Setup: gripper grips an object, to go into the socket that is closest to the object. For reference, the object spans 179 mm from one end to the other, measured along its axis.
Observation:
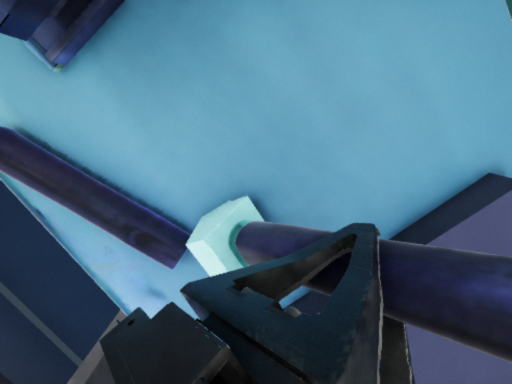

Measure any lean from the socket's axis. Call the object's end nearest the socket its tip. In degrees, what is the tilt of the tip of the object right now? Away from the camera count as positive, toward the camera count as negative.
+9°
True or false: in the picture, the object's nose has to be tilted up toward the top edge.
False
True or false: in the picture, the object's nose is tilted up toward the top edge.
True
